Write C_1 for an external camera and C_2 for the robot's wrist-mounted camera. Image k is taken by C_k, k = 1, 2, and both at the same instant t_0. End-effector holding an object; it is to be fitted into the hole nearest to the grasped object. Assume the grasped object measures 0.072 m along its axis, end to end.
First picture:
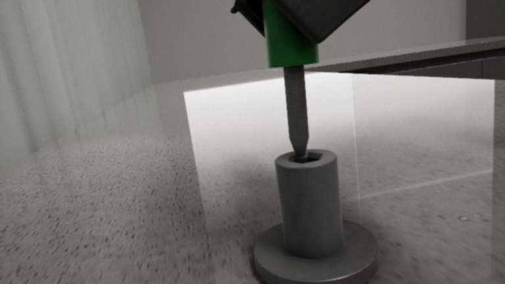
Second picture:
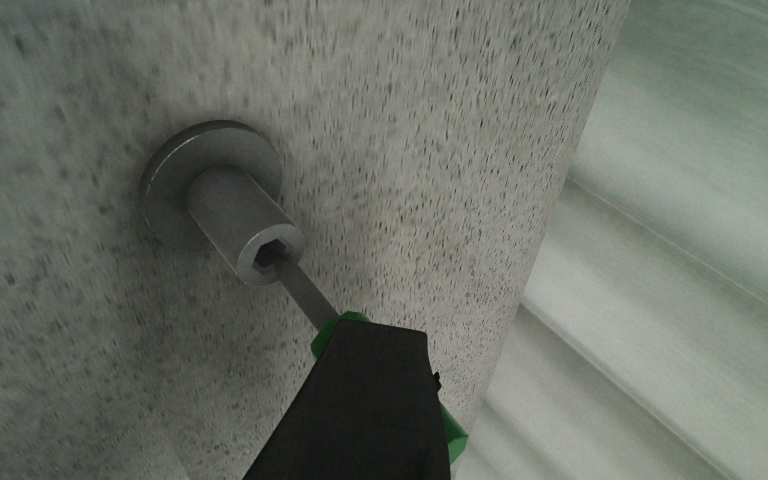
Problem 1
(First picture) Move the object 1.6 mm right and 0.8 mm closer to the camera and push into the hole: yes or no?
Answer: Yes. It's already straight, so go ahead.
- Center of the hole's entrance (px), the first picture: (305, 157)
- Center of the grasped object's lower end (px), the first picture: (300, 156)
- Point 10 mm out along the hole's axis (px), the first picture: (302, 130)
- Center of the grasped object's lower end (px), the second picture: (277, 258)
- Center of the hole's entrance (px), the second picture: (272, 256)
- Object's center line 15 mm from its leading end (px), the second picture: (304, 292)
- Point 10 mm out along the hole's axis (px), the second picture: (291, 277)
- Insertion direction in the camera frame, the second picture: [-0.61, -0.57, 0.55]
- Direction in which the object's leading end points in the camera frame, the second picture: [-0.59, -0.59, 0.55]
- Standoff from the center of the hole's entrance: 0.4 mm
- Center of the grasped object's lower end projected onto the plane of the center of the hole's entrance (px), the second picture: (277, 257)
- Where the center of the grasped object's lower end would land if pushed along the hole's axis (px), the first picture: (300, 157)
